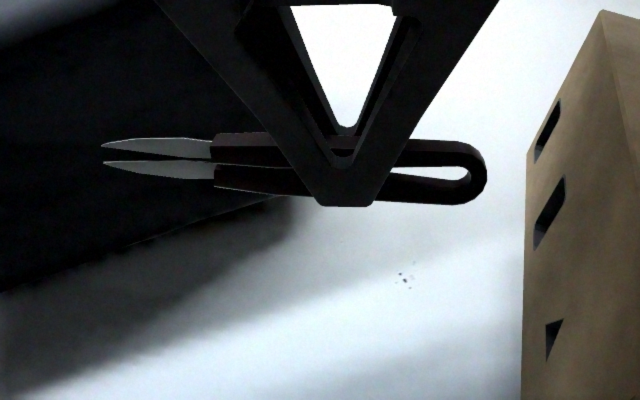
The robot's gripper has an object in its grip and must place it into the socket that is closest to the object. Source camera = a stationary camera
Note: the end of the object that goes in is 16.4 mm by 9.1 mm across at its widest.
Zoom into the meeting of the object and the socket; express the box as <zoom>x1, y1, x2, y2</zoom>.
<zoom>330, 40, 640, 350</zoom>
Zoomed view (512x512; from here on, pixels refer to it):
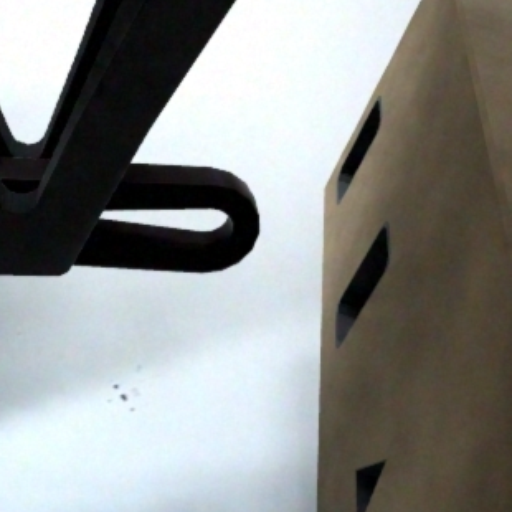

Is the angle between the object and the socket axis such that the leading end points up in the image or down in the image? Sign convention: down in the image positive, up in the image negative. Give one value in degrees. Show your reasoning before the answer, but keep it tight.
Leading end at [257, 223]
20 mm back along its center line: [132, 216]
If it were straight, that would be at [138, 186]
The difference has a component of 30.7 px down in the image
At about 6.19 px/mm, that's 30.7 / 6.19 = 5.0 mm
Its tail end leans asin(5.0 / 20) = 14° that way, so its leading end points up in the image
=> -14

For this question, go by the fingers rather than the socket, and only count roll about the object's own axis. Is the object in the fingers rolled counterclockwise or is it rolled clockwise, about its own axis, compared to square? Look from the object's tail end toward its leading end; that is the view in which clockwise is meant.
counterclockwise

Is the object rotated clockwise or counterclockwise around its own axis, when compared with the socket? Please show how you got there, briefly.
Across its leading end, its midline runs from [253, 246] to [262, 199]
Matched to the socket, that would run from [253, 244] to [262, 201]
So it's rolled about 7° counterclockwise
=> counterclockwise

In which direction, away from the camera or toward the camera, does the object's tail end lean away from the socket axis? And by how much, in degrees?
toward, 2°

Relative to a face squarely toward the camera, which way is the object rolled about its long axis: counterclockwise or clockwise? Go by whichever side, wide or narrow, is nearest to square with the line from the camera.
clockwise

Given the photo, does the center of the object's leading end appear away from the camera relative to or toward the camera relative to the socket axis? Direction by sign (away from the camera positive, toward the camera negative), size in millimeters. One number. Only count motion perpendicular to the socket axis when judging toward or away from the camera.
-0.6

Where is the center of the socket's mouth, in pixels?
[361, 285]

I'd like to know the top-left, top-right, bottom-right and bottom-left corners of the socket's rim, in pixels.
[386, 221], [388, 264], [337, 349], [337, 304]

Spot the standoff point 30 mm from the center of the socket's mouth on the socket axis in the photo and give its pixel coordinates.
[179, 228]

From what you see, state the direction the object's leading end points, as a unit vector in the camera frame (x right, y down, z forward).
[0.99, 0.06, -0.10]

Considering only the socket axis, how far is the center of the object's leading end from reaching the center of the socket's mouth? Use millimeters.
18.6 mm

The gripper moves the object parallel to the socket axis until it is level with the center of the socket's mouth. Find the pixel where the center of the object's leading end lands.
[372, 258]
